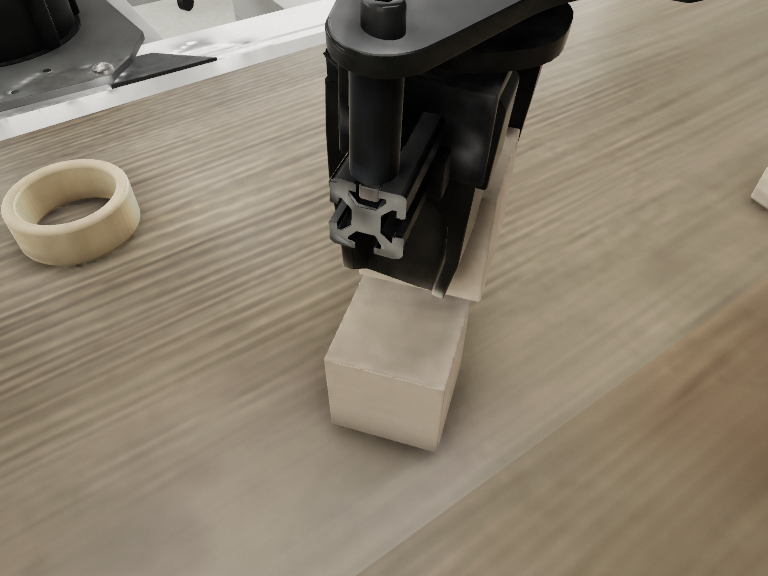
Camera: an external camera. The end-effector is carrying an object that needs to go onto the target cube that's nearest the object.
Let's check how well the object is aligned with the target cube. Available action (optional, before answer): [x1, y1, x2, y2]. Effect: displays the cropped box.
[270, 180, 630, 540]
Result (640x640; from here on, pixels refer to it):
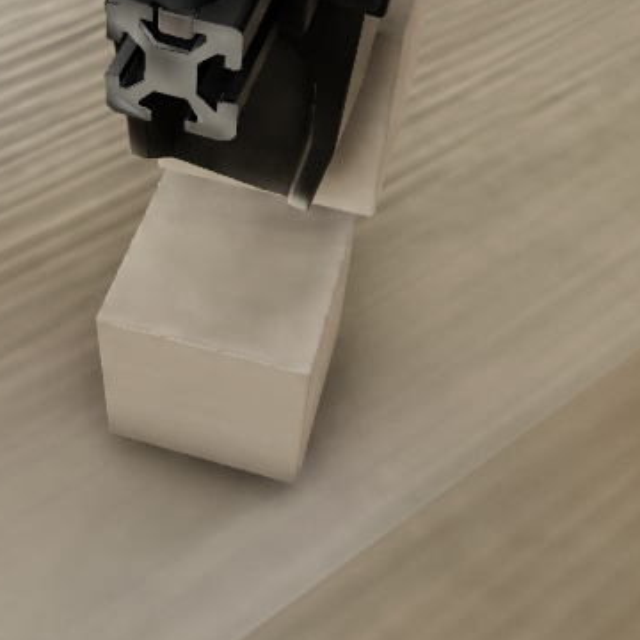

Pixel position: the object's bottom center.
(291, 121)

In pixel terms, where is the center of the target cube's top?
(232, 262)

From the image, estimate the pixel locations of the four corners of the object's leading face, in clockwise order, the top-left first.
(223, 39), (414, 78), (372, 219), (157, 168)

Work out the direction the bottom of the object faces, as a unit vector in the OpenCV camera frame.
[0.00, 0.69, 0.72]

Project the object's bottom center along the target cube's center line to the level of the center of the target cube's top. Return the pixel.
(286, 179)

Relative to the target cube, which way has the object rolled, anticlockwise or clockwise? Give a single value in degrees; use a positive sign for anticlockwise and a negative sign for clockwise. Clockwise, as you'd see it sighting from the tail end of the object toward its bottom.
-1

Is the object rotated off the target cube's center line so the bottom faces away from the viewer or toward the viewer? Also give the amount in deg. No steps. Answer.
0°

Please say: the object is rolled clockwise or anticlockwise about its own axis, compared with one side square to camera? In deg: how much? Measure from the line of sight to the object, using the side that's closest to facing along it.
Clockwise, 12°

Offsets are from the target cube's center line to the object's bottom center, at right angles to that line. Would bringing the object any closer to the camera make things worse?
No

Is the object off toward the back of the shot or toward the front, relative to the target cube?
Toward the back
